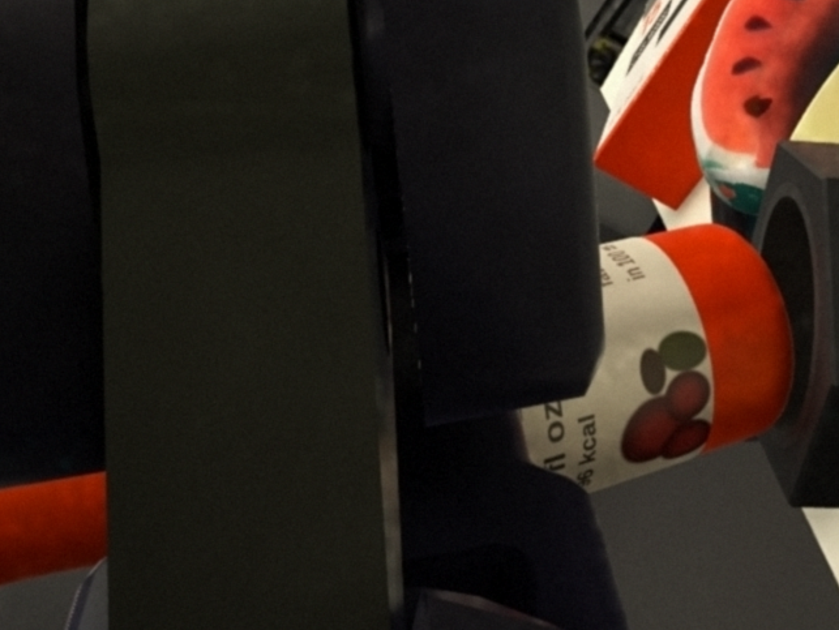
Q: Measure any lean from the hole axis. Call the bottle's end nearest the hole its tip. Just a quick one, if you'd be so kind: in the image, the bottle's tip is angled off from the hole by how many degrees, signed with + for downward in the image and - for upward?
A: -15°

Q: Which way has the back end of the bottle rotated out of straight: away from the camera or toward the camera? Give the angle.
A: Toward the camera, 18°

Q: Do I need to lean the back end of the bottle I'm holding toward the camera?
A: No.

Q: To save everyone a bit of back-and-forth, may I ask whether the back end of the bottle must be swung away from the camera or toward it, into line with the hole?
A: Away

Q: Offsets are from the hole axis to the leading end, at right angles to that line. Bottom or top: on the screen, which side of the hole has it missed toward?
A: bottom
